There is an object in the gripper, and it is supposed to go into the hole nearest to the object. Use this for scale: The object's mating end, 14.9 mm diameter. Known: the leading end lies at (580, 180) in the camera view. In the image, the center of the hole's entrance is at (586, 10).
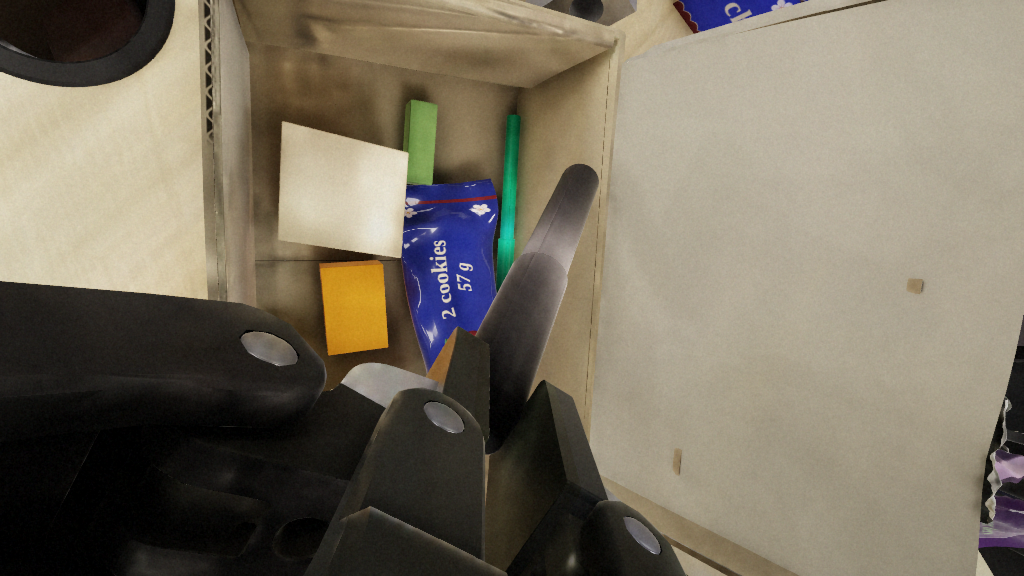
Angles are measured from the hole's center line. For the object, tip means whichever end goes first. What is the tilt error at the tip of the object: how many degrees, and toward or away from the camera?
32° away from the camera
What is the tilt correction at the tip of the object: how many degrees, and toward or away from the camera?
32° toward the camera
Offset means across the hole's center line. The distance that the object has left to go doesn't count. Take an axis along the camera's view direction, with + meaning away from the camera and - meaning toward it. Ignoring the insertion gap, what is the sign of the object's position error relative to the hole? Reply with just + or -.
-
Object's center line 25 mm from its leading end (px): (567, 211)
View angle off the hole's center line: 40°
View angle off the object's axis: 27°
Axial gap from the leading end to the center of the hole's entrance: 100.2 mm
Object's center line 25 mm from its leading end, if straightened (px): (576, 238)
